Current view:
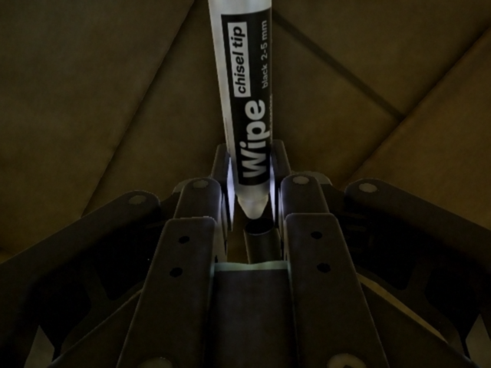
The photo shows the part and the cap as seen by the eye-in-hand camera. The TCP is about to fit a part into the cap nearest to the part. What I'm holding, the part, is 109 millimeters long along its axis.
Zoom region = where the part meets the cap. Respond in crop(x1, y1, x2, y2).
crop(200, 80, 360, 240)
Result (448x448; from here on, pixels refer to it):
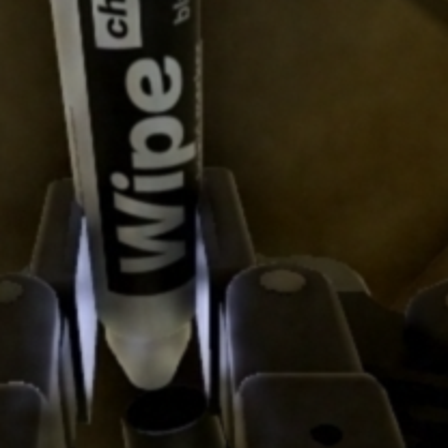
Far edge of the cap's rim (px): (161, 388)
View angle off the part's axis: 43°
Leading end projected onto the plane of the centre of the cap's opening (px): (156, 396)

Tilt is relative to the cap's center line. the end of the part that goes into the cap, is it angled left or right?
left

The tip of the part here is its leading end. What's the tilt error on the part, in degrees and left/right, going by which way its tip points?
6° left
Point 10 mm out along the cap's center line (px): (155, 359)
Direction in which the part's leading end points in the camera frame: [0.06, 0.75, 0.65]

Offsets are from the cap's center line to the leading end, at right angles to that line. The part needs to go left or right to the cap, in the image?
Right

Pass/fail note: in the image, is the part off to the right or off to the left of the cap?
Off to the left
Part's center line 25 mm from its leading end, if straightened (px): (121, 244)
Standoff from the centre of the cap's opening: 5.0 mm
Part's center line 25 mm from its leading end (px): (143, 264)

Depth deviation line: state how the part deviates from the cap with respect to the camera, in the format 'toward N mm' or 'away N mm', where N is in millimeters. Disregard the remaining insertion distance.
away 4.7 mm

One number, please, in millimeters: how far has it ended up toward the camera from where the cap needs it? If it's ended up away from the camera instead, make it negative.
-4.7 mm

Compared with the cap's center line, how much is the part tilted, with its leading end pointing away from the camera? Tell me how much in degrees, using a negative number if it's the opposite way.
19

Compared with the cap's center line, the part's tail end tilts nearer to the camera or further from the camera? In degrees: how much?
19° nearer
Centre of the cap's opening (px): (166, 408)
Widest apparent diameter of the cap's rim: 83 px
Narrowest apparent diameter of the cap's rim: 43 px
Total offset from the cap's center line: 4.9 mm
